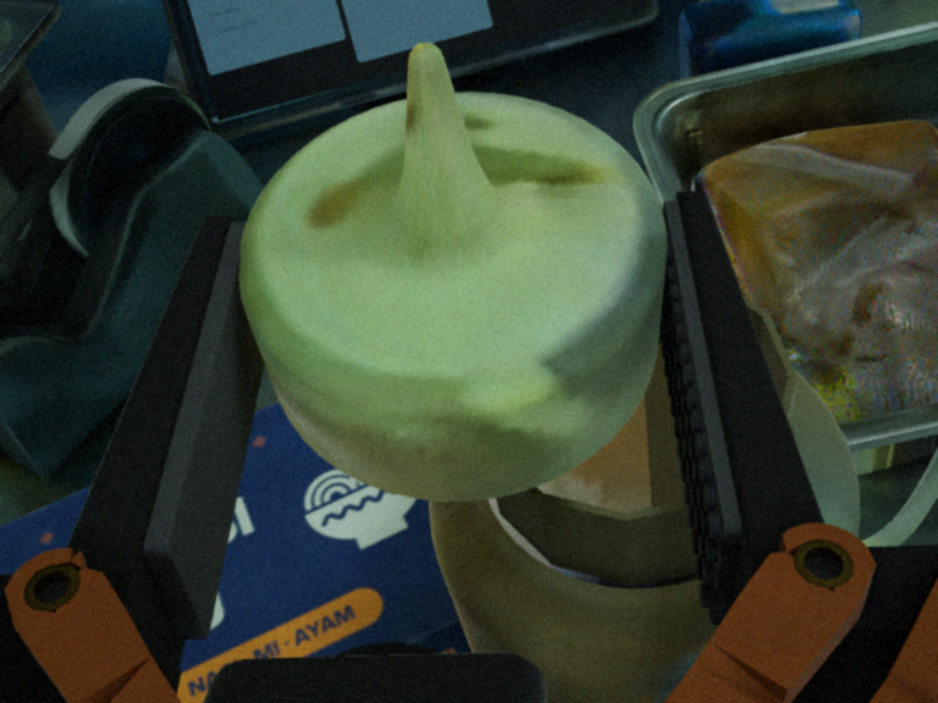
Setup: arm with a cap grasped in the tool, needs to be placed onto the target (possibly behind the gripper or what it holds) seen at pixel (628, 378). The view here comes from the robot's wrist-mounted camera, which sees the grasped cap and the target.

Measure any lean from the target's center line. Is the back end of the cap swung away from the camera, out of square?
No
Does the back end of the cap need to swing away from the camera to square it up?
Yes
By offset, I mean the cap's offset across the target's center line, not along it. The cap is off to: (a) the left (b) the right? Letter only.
a
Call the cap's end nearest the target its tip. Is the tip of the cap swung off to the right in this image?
No.
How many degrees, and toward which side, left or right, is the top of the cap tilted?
4 degrees, right
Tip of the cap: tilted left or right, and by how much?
Left by 4°
